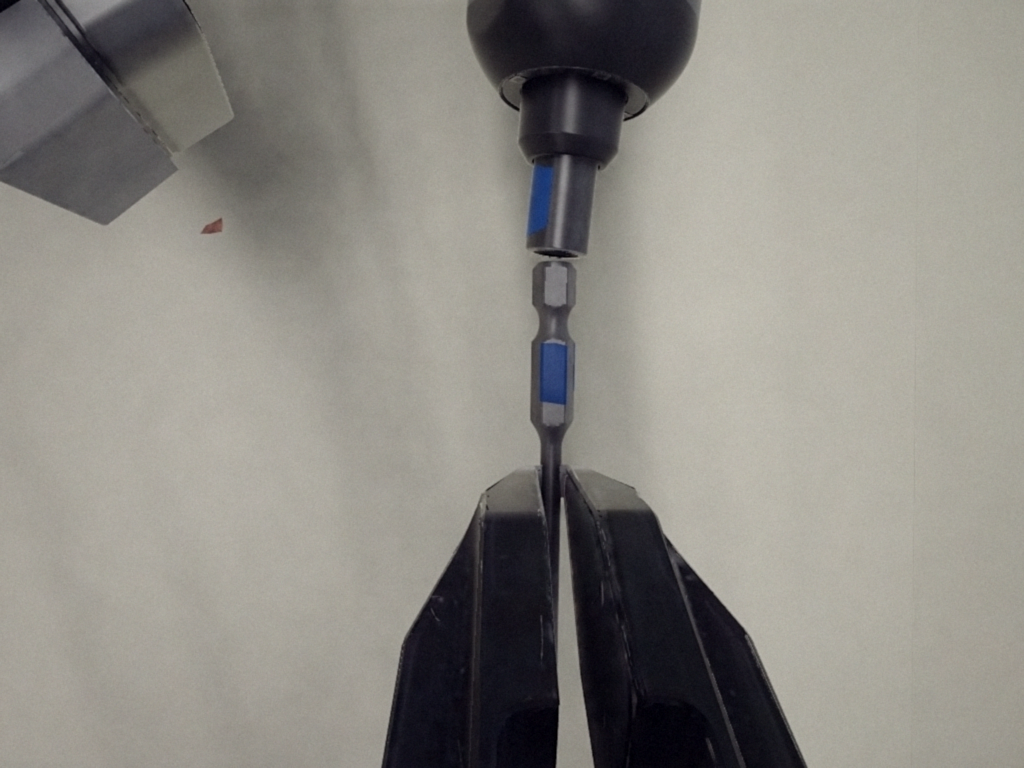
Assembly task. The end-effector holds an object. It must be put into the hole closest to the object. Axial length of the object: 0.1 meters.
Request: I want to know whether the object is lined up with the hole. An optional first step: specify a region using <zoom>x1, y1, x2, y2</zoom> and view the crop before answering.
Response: <zoom>460, 240, 690, 470</zoom>
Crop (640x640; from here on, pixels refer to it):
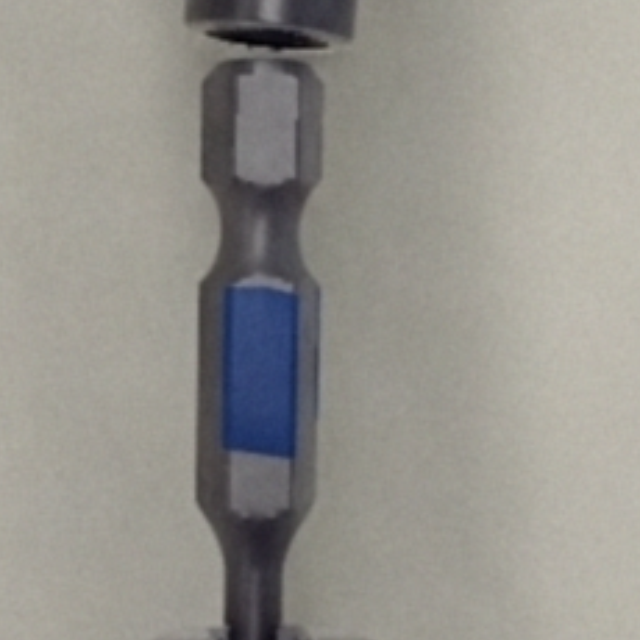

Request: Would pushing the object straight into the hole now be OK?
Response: Not yet. Tilt the object's tail end 5 degrees left, pivoting on its leading end. Shift the object 2 mm to the far side. Then slide it straight in.
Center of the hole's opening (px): (267, 39)
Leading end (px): (263, 62)
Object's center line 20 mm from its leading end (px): (256, 409)
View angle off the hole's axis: 83 degrees
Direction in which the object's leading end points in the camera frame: [0.01, -1.00, -0.07]
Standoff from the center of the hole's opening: 2 mm
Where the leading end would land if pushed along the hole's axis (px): (266, 35)
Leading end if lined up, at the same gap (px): (264, 66)
